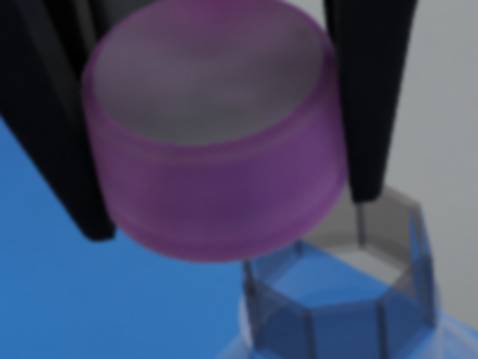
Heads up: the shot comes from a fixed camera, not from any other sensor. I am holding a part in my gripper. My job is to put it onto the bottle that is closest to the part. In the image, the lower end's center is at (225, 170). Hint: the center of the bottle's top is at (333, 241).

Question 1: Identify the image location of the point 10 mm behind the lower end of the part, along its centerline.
(215, 109)

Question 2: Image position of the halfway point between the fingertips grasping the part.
(234, 198)

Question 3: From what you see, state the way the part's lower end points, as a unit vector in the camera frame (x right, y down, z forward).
[0.07, 0.71, 0.70]

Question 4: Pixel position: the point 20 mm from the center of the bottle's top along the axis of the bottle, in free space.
(320, 118)

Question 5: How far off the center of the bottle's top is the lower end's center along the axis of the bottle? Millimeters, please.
9 mm

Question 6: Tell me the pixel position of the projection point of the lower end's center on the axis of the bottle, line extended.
(328, 190)

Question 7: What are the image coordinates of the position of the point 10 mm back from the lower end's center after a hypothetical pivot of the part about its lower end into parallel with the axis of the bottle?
(214, 107)

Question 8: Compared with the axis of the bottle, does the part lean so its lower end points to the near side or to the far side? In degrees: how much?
2° to the far side

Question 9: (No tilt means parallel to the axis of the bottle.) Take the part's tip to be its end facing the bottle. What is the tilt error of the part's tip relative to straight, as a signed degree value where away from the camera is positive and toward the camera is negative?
+2°

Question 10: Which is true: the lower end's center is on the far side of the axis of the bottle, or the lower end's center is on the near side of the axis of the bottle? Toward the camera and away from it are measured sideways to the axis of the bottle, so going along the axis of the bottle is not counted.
far side
